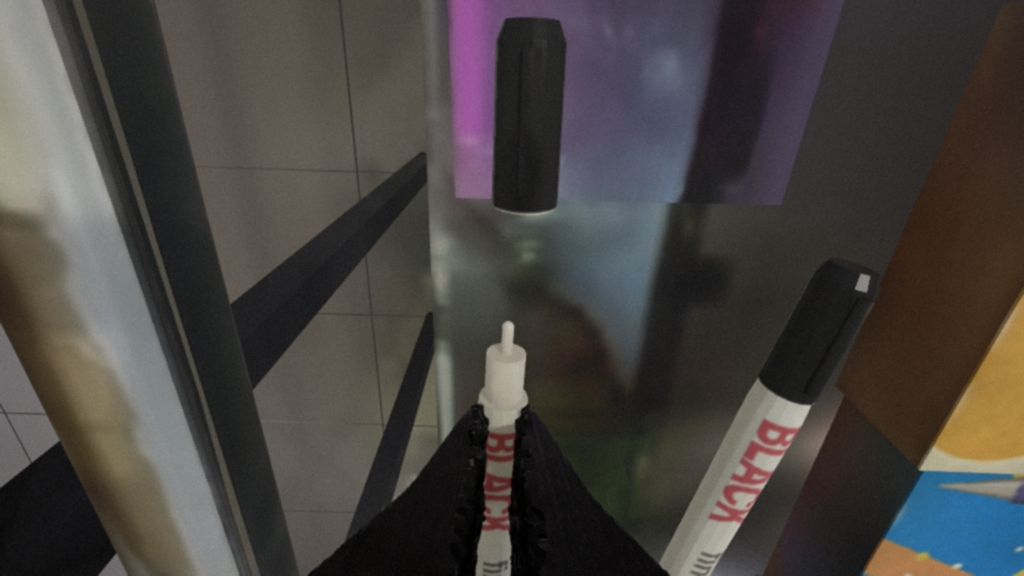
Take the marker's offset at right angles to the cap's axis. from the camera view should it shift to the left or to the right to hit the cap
to the right
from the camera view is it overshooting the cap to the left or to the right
to the left
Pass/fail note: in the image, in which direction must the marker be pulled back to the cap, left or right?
Right
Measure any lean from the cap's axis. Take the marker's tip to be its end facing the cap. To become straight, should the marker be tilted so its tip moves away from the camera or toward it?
It should be tilted so its tip moves toward the camera.
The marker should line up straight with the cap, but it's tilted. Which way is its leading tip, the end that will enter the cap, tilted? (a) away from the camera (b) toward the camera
a
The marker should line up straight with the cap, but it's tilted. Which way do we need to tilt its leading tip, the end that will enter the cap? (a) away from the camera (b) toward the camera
b
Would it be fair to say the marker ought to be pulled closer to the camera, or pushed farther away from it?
pulled
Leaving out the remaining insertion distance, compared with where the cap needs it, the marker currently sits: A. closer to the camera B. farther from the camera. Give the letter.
B
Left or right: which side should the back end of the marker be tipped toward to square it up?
Right
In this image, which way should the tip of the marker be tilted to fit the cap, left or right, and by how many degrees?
Left, 2 degrees
